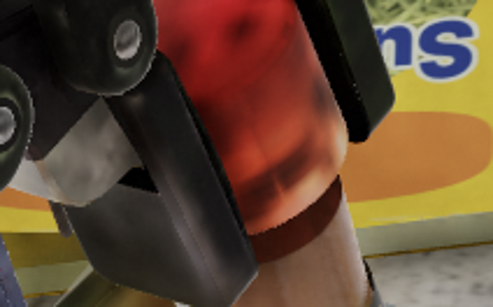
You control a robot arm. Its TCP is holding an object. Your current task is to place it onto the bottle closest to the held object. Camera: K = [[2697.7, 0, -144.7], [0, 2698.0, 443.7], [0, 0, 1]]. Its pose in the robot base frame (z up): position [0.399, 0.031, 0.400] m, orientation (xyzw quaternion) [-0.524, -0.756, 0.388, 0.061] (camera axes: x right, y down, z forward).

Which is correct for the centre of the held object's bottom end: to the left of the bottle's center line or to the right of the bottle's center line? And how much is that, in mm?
0.0 mm
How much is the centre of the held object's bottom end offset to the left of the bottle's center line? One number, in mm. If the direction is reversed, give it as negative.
0.0
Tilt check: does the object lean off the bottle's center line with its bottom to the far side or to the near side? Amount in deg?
1° to the near side
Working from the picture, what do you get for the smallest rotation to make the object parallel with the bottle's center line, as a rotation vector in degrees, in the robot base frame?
[-4, -1, 0]
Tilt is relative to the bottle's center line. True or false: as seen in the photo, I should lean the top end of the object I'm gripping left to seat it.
False
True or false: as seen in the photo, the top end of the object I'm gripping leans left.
True
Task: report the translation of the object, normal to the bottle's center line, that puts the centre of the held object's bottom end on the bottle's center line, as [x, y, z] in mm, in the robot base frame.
[0.2, 0.2, 0.0]
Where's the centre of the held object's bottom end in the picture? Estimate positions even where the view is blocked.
(242, 163)
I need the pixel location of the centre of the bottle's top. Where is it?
(254, 203)
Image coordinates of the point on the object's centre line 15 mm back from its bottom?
(204, 70)
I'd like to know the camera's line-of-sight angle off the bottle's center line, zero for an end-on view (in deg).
48
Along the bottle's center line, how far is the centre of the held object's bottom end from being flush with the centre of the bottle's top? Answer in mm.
6.4 mm
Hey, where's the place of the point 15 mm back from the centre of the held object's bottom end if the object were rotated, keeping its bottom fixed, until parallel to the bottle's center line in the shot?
(214, 69)
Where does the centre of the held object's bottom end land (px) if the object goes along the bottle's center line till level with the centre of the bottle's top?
(253, 201)
